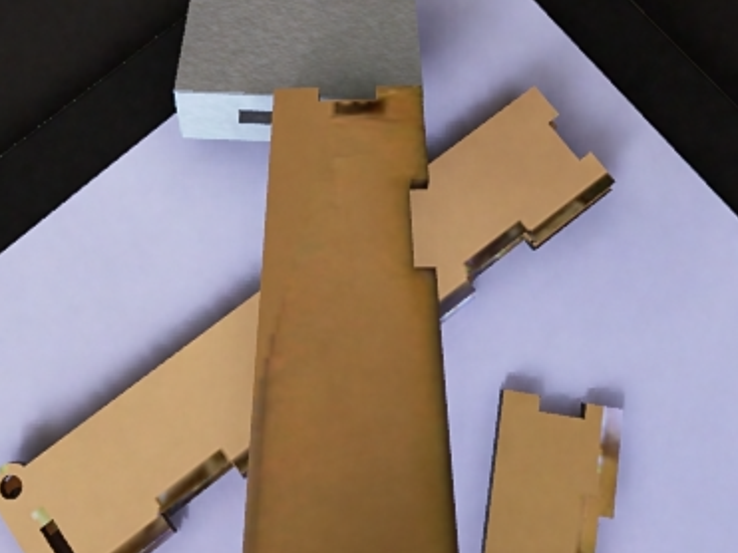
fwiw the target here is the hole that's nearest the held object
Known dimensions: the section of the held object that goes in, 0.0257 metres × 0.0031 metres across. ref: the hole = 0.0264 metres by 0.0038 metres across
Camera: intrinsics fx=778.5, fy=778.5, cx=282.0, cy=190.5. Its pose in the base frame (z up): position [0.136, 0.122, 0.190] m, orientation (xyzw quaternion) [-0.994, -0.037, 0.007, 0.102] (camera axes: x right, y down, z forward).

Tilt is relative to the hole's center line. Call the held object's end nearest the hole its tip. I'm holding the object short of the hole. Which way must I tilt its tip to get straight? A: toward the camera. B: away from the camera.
B

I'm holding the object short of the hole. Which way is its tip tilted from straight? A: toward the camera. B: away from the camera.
A

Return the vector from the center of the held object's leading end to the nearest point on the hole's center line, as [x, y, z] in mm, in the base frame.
[-6.3, -4.6, -9.3]

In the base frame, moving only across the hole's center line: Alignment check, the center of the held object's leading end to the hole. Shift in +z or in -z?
-z

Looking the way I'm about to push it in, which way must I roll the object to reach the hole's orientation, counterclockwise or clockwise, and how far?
Clockwise, 6.1°.

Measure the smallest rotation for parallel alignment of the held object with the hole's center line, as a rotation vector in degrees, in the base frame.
[-2, 0, 0]

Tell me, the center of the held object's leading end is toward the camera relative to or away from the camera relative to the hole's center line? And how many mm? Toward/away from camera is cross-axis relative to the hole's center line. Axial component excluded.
9.9 mm toward

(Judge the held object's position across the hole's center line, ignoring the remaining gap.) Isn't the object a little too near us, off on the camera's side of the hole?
Yes
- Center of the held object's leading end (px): [347, 92]
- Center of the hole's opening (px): [308, 119]
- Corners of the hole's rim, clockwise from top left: [238, 109], [380, 115], [377, 129], [238, 123]
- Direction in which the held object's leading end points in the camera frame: [0.05, -0.82, 0.58]
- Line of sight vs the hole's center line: 47.4°
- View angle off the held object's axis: 47.5°
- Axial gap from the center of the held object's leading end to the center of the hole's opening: 2.7 mm
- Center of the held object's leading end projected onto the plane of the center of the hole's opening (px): [347, 81]
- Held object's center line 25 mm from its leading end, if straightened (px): [348, 207]
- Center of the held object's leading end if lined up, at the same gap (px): [308, 129]
